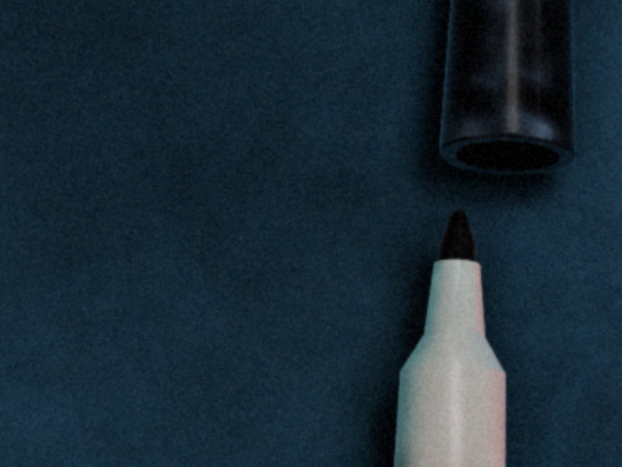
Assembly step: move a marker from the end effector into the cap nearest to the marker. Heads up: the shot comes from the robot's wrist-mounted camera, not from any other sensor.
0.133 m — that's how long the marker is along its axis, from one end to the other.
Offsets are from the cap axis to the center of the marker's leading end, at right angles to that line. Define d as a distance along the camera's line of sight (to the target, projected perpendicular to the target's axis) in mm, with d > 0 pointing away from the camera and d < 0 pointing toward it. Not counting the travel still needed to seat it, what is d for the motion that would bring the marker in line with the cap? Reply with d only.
4.0
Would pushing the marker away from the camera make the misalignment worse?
No
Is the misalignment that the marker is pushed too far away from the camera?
No
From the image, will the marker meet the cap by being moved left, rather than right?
No
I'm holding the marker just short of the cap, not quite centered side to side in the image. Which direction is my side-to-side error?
Leftward.
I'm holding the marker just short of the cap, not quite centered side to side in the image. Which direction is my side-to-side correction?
Rightward.
